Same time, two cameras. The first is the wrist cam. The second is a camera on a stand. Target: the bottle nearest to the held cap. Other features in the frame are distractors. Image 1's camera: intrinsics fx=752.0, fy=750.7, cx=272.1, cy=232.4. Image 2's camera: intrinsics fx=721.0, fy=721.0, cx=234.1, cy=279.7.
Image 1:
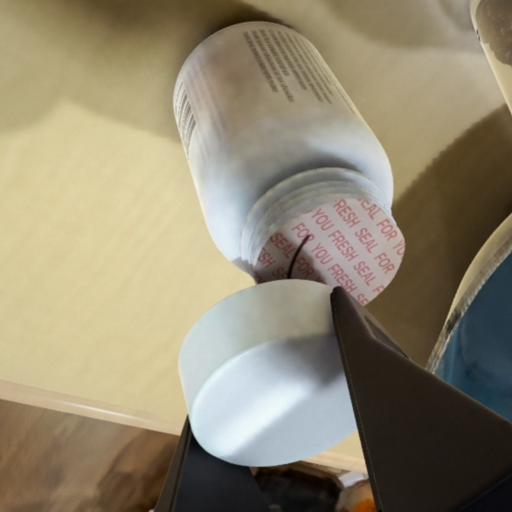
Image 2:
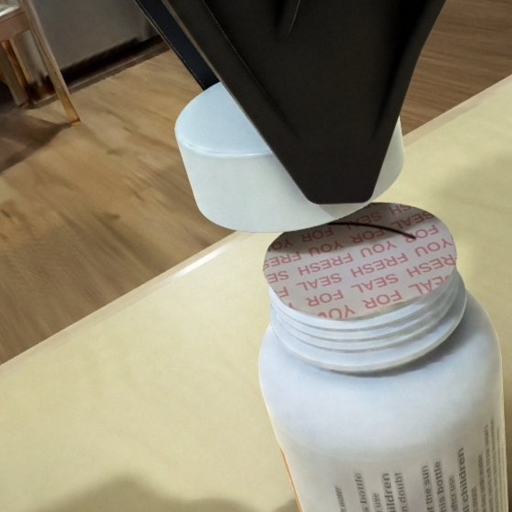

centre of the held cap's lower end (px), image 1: [271, 349]
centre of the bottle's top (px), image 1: [333, 266]
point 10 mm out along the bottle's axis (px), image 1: [346, 294]
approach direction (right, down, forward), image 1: [-0.24, -0.61, 0.76]
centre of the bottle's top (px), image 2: [354, 254]
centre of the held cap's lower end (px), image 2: [297, 173]
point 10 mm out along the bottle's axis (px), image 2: [346, 210]
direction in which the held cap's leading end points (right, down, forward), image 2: [0.25, 0.78, 0.57]
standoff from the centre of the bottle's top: 8.1 mm
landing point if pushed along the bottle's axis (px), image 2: [304, 205]
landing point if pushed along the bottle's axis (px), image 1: [263, 325]

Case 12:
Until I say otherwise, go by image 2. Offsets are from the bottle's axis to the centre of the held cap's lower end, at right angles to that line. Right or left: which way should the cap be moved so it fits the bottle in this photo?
right

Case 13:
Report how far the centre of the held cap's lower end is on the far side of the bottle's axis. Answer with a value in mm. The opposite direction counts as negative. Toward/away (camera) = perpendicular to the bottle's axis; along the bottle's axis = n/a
21.8

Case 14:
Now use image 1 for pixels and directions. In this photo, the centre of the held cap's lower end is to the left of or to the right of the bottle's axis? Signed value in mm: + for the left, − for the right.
20.8
